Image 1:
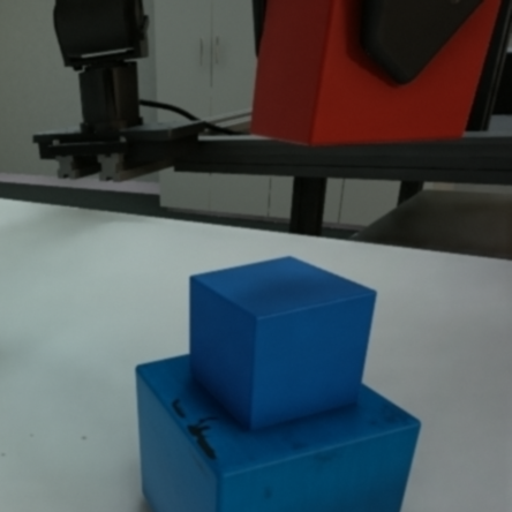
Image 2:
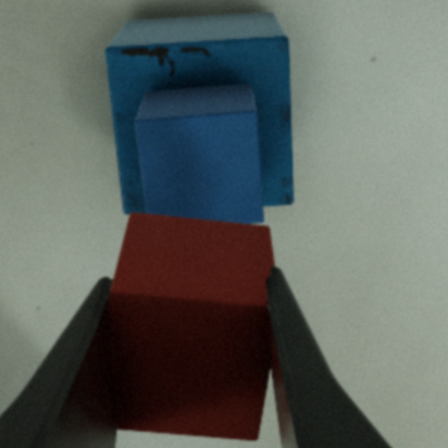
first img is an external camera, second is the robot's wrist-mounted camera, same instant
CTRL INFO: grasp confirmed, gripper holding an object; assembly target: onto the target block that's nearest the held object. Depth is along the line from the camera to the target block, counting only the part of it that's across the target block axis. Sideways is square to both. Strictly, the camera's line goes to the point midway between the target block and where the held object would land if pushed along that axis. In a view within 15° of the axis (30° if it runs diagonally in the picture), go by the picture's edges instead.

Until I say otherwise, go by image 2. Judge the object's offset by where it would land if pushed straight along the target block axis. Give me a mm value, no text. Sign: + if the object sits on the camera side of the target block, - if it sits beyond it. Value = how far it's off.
-12.4
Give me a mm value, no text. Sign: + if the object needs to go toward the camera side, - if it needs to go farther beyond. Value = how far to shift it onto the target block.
12.4
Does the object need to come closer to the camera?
Yes.
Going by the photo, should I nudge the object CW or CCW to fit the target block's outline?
Nudge it 11.2° CCW.
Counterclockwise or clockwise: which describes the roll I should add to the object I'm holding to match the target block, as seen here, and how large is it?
Counterclockwise, 11.2°.
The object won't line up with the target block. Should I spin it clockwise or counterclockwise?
Spin it 11.2° counterclockwise.
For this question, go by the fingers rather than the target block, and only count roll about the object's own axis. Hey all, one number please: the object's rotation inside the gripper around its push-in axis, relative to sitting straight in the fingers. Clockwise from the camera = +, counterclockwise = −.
10.5°
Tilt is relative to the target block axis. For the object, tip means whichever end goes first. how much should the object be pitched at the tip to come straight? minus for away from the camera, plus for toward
-4.1°
